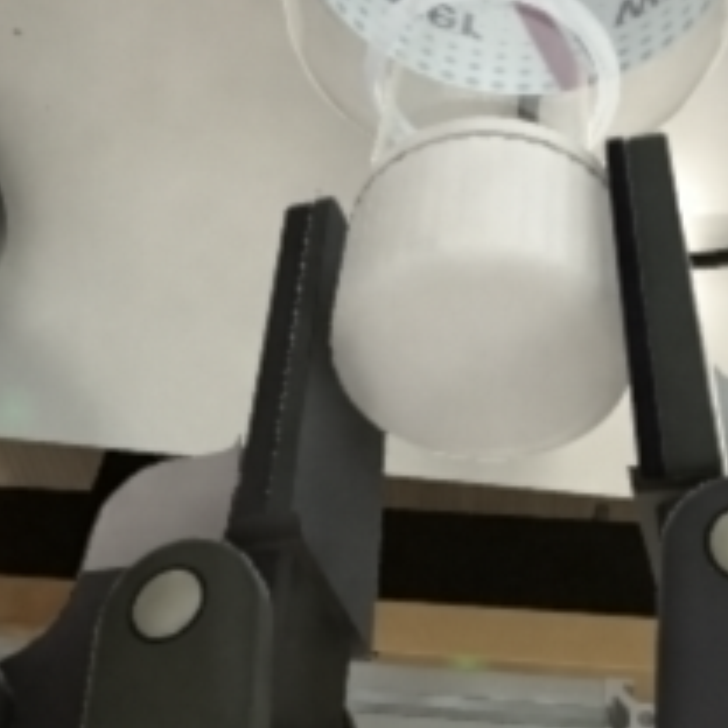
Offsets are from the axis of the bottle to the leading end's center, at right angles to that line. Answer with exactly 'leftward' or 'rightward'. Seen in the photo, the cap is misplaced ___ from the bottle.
rightward

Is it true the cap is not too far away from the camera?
No

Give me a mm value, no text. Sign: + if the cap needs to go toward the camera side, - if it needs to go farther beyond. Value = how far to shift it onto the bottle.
1.8

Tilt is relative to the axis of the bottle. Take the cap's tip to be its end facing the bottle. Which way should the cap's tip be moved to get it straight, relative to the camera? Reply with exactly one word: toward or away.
toward

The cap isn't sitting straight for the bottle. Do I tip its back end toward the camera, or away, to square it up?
Away

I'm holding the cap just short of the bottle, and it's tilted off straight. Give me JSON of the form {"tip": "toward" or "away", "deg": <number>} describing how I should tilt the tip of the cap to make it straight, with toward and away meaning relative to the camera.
{"tip": "toward", "deg": 5}

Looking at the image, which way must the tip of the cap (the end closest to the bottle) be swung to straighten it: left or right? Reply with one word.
right
